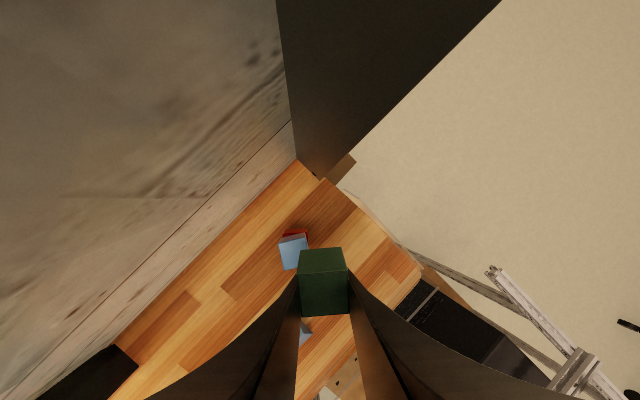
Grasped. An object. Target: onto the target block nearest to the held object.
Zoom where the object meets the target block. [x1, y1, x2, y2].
[240, 190, 370, 320]
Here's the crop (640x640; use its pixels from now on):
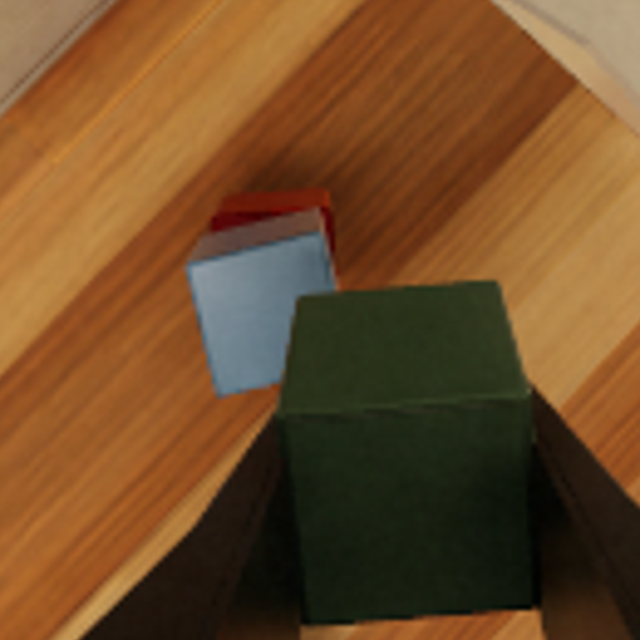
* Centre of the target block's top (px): (268, 315)
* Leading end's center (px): (405, 375)
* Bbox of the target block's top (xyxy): [182, 229, 353, 401]
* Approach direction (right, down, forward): [-0.10, 0.00, 1.00]
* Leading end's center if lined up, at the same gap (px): (251, 438)
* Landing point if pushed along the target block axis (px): (374, 272)
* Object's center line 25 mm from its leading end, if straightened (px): (427, 450)
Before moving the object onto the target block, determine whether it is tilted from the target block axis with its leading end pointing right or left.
Right
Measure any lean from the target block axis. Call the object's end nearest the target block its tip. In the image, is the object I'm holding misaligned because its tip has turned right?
Yes
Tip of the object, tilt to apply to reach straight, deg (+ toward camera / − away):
-12.2°
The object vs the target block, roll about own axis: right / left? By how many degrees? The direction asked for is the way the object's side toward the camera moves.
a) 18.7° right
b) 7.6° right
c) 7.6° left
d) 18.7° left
b
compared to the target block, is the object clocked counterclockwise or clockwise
clockwise
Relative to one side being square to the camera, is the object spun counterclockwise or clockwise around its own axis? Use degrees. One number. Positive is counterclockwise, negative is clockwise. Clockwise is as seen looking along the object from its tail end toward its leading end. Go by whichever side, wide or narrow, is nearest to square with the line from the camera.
1.6
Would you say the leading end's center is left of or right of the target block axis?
Right
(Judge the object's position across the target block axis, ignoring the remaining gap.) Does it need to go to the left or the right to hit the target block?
left
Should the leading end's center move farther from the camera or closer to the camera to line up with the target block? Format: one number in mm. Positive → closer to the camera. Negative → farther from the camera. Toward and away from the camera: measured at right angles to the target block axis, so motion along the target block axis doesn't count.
-6.8
